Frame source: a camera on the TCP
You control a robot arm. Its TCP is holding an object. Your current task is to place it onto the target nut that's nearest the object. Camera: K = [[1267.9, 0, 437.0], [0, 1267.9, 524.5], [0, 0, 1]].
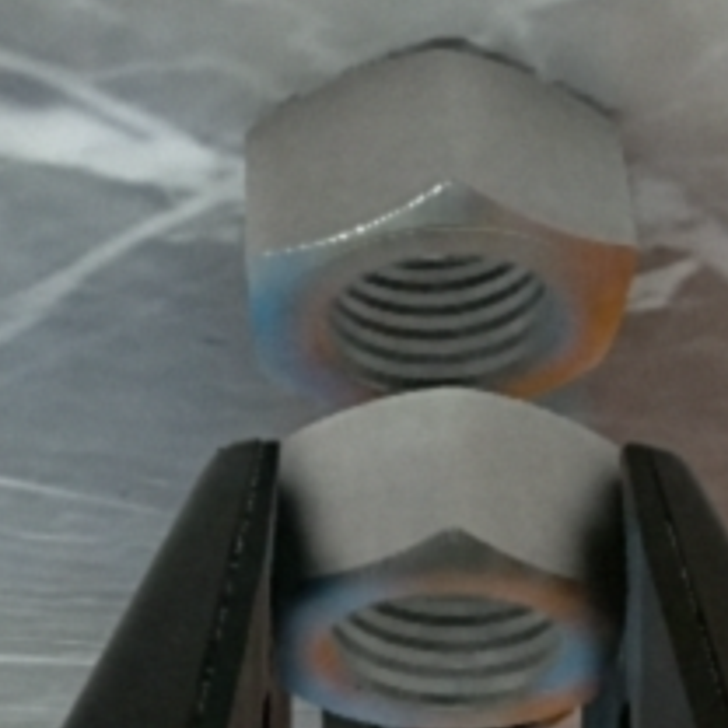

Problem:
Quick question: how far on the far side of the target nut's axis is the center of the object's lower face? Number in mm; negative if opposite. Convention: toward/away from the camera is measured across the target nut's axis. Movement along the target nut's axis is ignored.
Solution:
7.8

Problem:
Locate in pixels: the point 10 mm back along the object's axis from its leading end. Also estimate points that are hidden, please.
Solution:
[446, 628]

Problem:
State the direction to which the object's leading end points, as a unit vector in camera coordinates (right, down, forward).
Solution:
[0.01, -0.84, 0.54]

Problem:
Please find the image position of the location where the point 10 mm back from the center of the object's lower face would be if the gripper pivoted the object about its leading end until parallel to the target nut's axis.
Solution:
[459, 637]

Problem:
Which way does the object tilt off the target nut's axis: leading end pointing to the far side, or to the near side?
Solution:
Far side

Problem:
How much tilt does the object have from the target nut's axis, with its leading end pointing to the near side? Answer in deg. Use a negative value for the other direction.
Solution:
-9

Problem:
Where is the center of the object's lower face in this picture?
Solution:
[447, 495]

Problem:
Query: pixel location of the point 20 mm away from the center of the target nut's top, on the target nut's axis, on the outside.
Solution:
[465, 631]

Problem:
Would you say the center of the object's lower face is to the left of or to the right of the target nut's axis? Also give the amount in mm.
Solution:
0.4 mm left

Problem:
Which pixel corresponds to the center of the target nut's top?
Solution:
[439, 334]

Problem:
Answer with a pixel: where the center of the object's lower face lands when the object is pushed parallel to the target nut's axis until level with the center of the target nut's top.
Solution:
[438, 394]

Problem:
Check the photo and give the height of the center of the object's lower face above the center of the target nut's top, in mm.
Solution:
7.8
